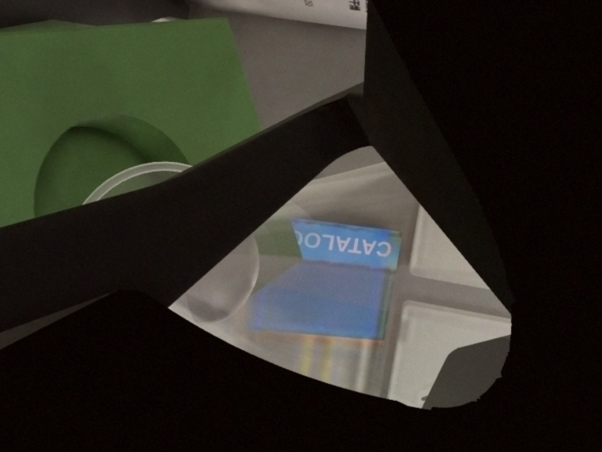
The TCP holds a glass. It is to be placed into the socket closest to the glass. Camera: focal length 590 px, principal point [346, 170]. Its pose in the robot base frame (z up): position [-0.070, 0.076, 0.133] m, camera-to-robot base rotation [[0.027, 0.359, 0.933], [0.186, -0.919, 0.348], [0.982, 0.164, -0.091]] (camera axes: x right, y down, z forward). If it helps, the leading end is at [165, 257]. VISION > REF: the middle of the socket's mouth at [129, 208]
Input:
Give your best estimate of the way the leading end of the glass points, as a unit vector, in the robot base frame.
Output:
[0.76, 0.12, -0.63]

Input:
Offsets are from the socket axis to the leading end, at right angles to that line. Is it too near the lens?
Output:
No

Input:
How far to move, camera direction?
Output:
1 mm toward the camera.

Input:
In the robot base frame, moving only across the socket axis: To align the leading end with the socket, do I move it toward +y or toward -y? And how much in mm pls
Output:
12 mm +y

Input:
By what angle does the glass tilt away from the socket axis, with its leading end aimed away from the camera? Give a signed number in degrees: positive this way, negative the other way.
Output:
22.0

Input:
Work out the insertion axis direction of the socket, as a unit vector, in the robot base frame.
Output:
[0.54, -0.12, -0.83]
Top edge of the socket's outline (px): [114, 113]
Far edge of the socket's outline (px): [201, 199]
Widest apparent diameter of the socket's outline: 195 px
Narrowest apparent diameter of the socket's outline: 167 px
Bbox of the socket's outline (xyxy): [33, 114, 202, 307]
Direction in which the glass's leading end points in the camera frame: [-0.58, 0.06, 0.81]
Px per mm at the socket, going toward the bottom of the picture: 3.9
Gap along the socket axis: 10 mm
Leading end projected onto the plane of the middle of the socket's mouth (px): [140, 260]
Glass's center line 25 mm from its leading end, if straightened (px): [238, 246]
